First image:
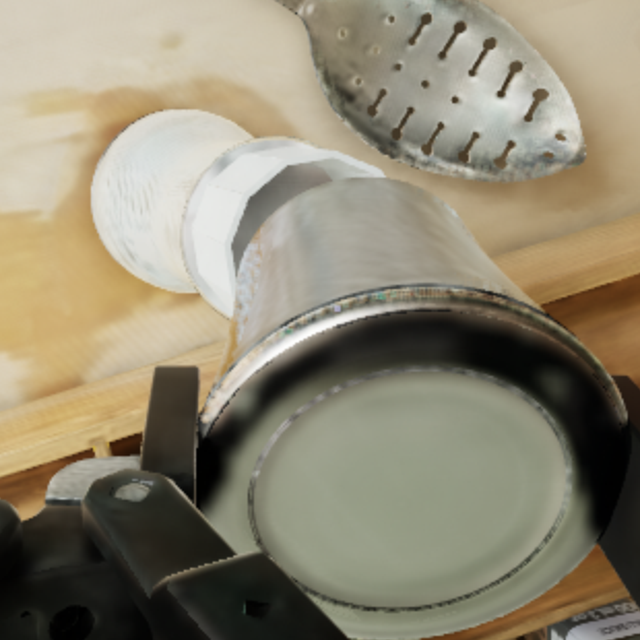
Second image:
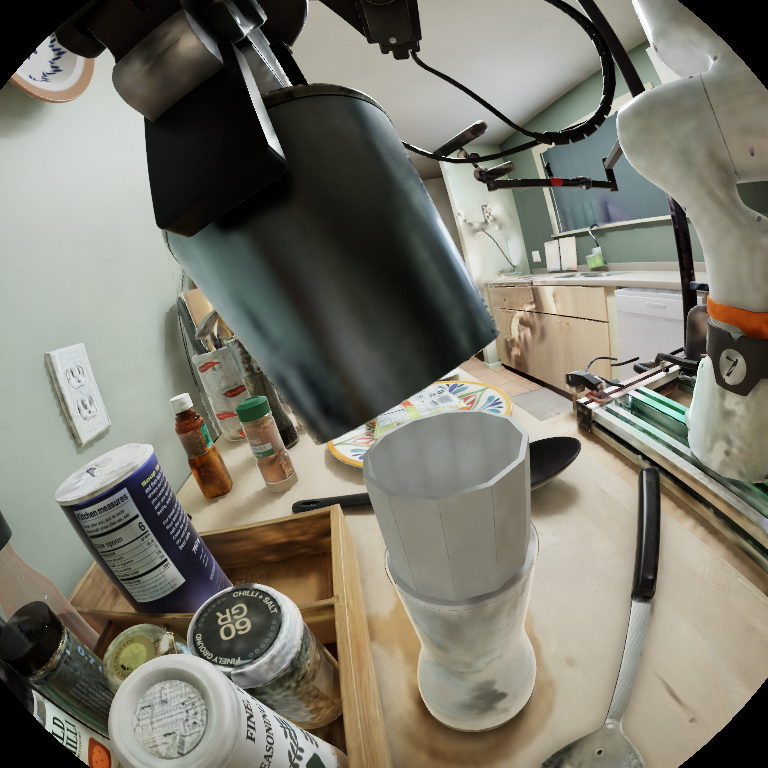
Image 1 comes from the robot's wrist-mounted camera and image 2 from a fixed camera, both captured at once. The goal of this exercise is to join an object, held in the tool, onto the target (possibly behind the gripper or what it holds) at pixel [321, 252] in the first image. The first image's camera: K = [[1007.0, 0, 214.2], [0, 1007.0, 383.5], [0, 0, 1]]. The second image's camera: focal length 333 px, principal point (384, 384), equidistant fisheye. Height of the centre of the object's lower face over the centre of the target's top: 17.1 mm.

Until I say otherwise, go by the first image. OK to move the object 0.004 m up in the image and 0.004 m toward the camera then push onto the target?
No. Swing the object's back end 23° up in the image and 3° away from the camera, pivoting on its leading end. Then make that move, and push it straight on.
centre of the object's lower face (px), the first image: (357, 290)
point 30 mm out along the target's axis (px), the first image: (373, 272)
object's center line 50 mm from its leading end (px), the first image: (395, 449)
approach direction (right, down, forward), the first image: [-0.21, -0.24, 0.95]
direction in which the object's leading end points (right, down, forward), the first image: [0.00, -0.57, 0.82]
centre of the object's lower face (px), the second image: (407, 387)
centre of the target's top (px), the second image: (443, 445)
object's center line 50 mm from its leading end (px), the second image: (298, 214)
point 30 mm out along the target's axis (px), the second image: (419, 324)
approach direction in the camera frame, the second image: [0.23, 0.93, 0.29]
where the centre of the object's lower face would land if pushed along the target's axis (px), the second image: (422, 453)
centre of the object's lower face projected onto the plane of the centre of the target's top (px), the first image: (329, 277)
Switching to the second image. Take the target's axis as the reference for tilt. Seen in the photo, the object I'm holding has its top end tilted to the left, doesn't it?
Yes
